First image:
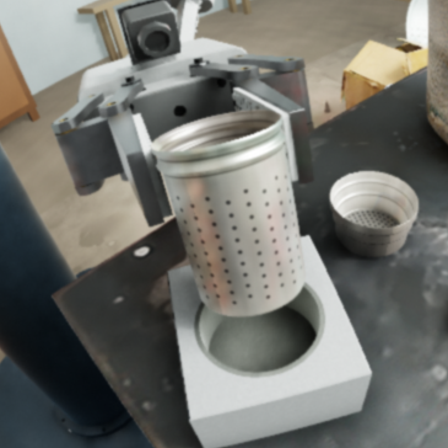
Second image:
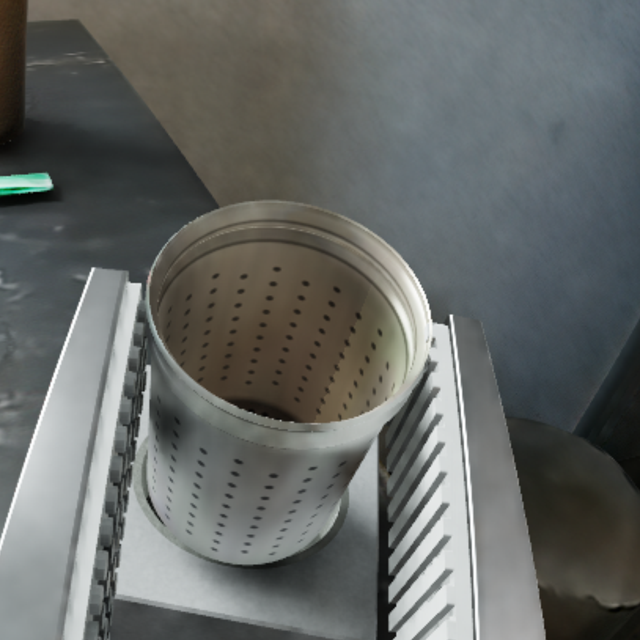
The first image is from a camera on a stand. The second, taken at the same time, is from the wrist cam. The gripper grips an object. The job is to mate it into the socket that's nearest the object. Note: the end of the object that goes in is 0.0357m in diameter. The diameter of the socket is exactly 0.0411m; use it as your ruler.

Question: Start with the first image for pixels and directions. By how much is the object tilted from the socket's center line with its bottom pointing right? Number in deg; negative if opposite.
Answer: 3

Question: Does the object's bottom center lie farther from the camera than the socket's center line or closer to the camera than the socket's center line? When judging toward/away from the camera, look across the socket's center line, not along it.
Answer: Farther

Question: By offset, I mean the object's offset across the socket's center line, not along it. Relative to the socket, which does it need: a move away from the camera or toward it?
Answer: toward

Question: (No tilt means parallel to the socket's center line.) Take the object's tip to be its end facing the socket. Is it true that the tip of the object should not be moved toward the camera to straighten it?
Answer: Yes

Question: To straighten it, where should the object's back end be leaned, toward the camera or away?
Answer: It should be leaned toward the camera.
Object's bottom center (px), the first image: [253, 285]
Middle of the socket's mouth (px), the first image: [259, 318]
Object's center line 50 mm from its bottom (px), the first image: [218, 140]
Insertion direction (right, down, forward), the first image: [0.23, 0.61, 0.75]
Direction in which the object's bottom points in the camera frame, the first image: [0.27, 0.79, 0.54]
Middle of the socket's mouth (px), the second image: [242, 478]
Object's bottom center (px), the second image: [241, 478]
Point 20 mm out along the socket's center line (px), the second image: [258, 407]
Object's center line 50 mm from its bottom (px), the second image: [289, 317]
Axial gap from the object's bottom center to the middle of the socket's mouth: 0.008 m
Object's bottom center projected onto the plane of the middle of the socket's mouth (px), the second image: [235, 506]
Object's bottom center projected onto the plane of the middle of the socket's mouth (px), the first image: [255, 301]
